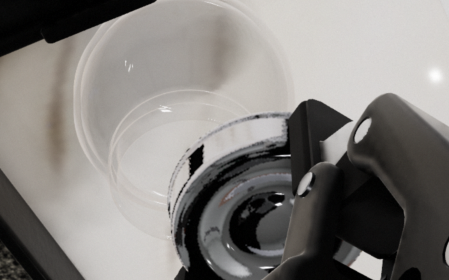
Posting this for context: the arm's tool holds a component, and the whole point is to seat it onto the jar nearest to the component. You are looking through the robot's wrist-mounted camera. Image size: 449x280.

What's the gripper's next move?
Move the component 21.2 mm left and 11.8 mm away from the camera. Then push it straight on.
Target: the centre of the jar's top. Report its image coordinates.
[190, 182]
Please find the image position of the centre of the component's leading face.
[268, 195]
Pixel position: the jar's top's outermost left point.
[109, 192]
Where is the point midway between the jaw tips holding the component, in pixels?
[273, 199]
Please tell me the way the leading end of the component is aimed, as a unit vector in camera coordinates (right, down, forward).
[-0.14, -0.48, 0.87]
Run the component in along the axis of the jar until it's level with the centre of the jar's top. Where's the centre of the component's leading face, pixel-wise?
[257, 141]
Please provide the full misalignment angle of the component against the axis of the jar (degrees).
1°
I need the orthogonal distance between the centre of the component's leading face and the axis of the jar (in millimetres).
24.2 mm
